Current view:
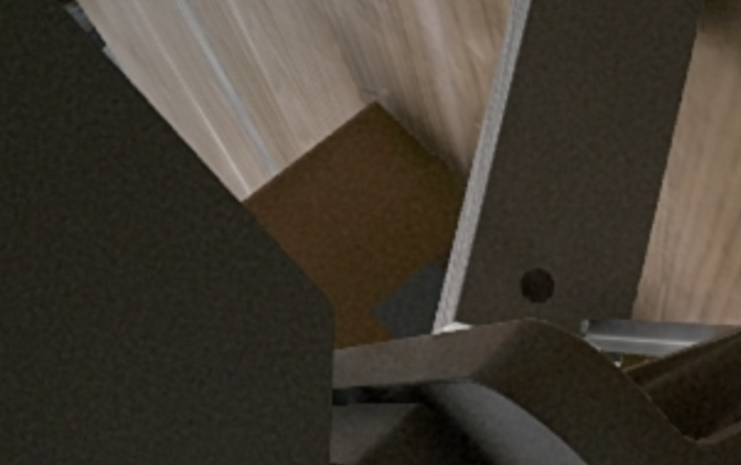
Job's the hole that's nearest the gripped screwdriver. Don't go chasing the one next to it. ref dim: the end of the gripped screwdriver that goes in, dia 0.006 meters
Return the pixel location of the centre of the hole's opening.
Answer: [537, 285]
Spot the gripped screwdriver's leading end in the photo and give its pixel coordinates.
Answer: [582, 333]
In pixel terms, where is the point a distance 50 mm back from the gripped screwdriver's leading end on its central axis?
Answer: [682, 341]
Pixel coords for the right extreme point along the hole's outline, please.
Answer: [554, 286]
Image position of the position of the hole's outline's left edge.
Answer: [519, 285]
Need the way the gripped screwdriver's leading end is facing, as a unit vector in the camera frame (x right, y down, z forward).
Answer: [-0.38, -0.05, 0.92]
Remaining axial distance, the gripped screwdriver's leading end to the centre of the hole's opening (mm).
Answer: Can't tell exactly when looking along the axis: probably 0 to 28 mm. A look from the side would help.
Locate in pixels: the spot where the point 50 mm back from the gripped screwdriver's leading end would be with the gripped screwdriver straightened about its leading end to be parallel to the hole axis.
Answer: [647, 312]
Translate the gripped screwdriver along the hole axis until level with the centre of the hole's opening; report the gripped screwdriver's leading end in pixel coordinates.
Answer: [576, 334]
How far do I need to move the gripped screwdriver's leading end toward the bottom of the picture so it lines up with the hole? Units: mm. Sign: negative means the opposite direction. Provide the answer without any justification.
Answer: -9.5
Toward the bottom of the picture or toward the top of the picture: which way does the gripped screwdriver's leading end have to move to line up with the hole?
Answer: up
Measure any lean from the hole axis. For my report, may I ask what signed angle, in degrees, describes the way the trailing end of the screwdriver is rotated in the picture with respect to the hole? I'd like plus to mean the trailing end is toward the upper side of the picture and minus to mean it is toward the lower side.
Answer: -5°
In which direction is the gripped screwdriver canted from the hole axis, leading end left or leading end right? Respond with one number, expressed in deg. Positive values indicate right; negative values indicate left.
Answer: -7
